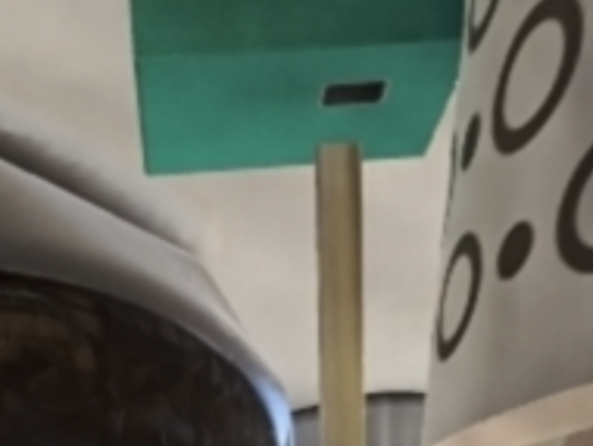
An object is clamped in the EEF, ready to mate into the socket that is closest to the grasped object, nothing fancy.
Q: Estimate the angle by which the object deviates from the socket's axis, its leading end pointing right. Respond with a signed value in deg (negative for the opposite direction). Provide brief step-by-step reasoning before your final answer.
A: Leading end at [338, 148]
30 mm back along its center line: [342, 351]
If it were straight, that would be at [342, 351]
The difference has a component of 0.8 px left
At about 6.0 px/mm, that's 0.8 / 6.0 = 0.1 mm
Its back end leans asin(0.1 / 30) = 0° that way
Answer: 0

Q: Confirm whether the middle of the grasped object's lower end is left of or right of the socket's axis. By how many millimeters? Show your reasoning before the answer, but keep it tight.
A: Leading end at [338, 148], socket at [353, 93]
Gap along the axis ≈ 8.8 mm
Pushed straight in, it lands at [336, 84]
Its miss has a component of 16.9 px left
Scale that way ≈ 6.36 px/mm
Offset = 16.9 / 6.36 = 2.7 mm
Answer: Left, 2.7 mm

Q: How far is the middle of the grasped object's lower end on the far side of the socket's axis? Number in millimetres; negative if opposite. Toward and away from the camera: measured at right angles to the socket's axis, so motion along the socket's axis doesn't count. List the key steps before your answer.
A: Leading end at [338, 148], socket at [353, 93]
Gap along the axis ≈ 8.8 mm
Pushed straight in, it lands at [336, 84]
Its miss has a component of 12.2 px towards the camera
Scale that way ≈ 3.86 px/mm
Offset = 12.2 / 3.86 = 3.2 mm
Answer: -3.2
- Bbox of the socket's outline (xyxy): [321, 80, 387, 106]
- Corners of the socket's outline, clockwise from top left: [325, 85], [387, 80], [380, 101], [321, 106]
